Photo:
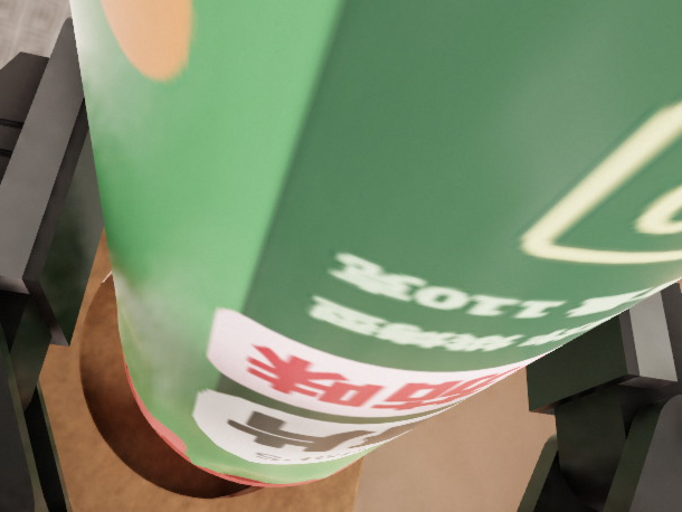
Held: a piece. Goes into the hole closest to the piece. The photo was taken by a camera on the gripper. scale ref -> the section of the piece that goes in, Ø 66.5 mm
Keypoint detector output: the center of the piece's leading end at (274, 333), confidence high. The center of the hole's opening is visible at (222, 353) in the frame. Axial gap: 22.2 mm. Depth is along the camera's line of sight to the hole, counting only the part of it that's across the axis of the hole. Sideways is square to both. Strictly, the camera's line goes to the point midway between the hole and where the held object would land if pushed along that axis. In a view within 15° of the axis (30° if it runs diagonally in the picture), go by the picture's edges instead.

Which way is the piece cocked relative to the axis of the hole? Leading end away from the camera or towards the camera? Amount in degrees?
Away, 11°

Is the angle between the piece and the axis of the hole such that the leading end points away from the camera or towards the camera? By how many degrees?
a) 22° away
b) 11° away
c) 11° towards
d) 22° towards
b

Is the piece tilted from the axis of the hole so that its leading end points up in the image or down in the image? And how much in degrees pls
Down, 13°

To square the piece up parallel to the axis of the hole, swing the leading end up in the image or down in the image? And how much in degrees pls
Up, 13°

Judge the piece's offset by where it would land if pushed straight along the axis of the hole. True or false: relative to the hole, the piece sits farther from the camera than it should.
True

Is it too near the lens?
No
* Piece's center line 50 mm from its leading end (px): (326, 229)
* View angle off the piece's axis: 22°
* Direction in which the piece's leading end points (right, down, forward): [-0.24, 0.46, 0.86]
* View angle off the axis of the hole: 23°
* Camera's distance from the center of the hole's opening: 16.1 cm
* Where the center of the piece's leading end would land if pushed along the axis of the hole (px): (237, 352)
